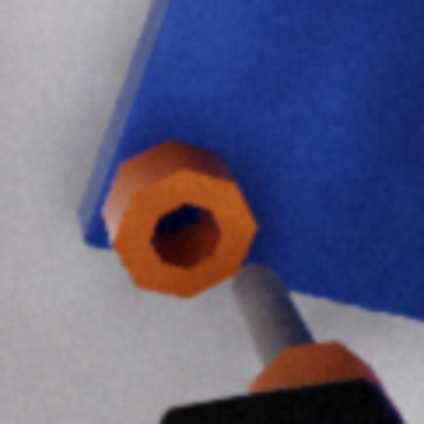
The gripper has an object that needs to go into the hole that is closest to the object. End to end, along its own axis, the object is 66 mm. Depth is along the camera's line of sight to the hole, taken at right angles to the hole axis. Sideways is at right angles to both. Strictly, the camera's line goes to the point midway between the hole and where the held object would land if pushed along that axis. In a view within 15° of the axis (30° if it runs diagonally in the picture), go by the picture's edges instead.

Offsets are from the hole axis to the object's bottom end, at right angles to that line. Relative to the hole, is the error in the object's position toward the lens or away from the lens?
Away from the lens

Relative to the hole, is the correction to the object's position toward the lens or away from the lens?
Toward the lens

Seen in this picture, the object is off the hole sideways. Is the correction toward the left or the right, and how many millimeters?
Toward the left, 5.6 mm

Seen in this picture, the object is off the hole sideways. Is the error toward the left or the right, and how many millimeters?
Toward the right, 5.6 mm
